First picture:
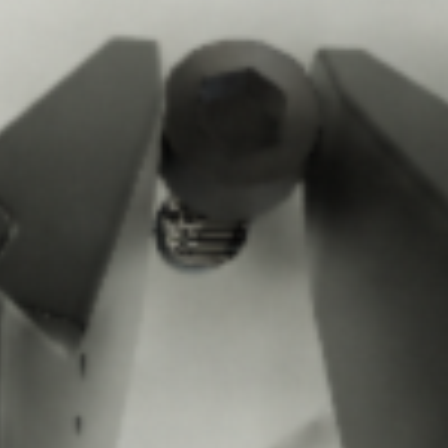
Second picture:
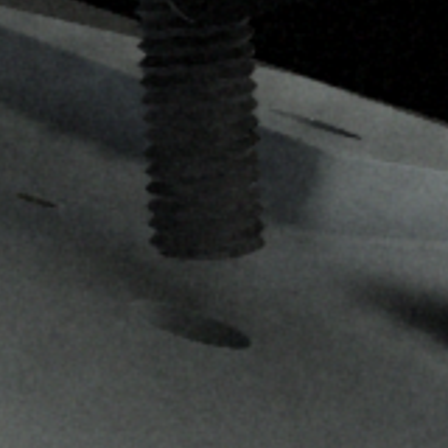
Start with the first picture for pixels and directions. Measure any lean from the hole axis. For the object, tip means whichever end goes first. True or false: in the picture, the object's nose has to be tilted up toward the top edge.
True
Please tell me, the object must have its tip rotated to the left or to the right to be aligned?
To the right.
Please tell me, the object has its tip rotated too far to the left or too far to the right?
Too far to the left.
